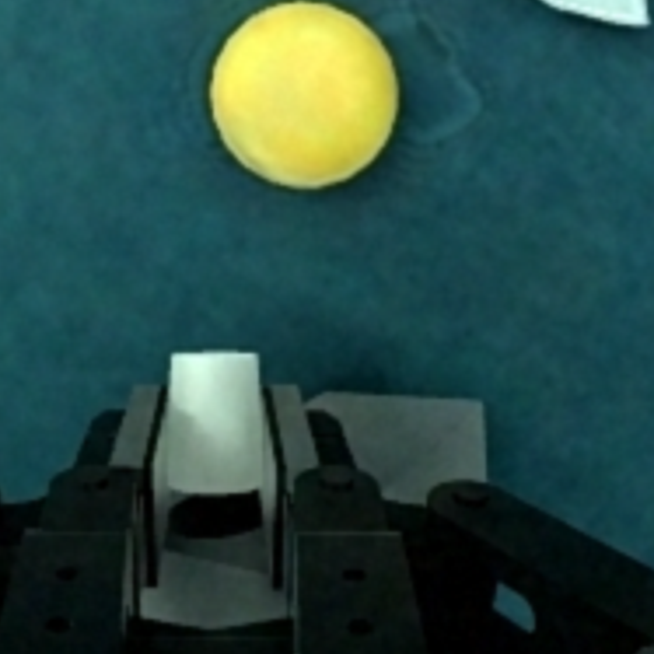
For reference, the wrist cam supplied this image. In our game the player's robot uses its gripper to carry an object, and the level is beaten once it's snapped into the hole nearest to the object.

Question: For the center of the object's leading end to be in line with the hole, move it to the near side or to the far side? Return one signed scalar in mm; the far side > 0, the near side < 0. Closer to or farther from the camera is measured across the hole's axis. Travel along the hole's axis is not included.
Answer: +0.1
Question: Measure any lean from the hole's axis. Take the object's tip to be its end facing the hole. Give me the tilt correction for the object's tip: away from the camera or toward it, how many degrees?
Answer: Away from the camera, 10°
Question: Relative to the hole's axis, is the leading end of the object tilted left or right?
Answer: Left
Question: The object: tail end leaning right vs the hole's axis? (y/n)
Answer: Yes
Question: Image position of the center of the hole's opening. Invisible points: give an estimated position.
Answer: (221, 511)
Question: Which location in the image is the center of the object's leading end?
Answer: (215, 483)
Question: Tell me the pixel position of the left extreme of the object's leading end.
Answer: (165, 484)
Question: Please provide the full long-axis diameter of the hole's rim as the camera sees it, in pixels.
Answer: 118 px
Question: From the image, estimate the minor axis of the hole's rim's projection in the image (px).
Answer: 48 px
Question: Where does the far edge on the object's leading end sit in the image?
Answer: (212, 473)
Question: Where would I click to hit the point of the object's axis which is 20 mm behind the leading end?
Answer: (214, 378)
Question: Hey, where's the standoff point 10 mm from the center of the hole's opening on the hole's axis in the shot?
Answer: (214, 463)
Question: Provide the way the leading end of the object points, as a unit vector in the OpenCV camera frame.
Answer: [0.01, 1.00, -0.03]
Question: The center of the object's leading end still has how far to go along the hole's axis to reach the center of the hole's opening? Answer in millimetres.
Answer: 6.0 mm
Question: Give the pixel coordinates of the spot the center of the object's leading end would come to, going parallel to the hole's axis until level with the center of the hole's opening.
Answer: (220, 512)
